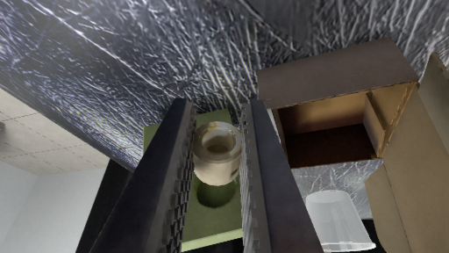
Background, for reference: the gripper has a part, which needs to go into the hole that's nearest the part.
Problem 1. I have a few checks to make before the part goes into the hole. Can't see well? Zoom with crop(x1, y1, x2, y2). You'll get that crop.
crop(150, 100, 300, 250)
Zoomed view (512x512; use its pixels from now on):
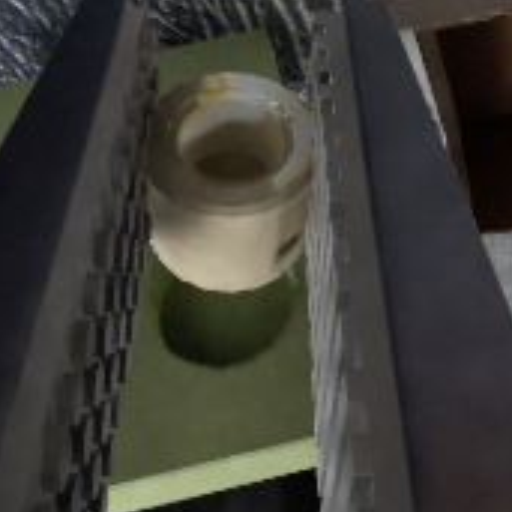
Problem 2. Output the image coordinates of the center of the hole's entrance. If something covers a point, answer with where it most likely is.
(220, 290)
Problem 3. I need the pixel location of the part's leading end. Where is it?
(229, 222)
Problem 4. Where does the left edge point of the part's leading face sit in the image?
(149, 242)
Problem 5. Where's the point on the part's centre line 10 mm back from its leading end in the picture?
(230, 172)
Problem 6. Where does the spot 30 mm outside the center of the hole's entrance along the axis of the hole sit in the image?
(188, 201)
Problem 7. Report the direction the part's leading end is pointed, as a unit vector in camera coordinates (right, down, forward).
[-0.03, 0.68, 0.74]
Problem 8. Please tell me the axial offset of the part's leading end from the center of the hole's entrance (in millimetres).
30 mm
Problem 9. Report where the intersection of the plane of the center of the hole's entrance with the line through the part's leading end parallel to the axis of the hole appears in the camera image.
(253, 306)
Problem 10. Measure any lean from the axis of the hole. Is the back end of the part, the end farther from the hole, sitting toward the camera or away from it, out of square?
Away from it
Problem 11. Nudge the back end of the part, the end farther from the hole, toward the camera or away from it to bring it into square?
Toward the camera
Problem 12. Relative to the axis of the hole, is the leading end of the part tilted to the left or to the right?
Left
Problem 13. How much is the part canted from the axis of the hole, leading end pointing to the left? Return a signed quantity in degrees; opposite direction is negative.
9
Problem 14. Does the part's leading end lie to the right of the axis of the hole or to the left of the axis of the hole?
Right
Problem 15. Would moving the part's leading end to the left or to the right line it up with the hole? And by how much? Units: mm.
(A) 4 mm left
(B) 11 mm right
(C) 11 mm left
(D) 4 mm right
A
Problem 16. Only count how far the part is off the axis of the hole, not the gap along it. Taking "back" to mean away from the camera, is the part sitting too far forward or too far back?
too far forward
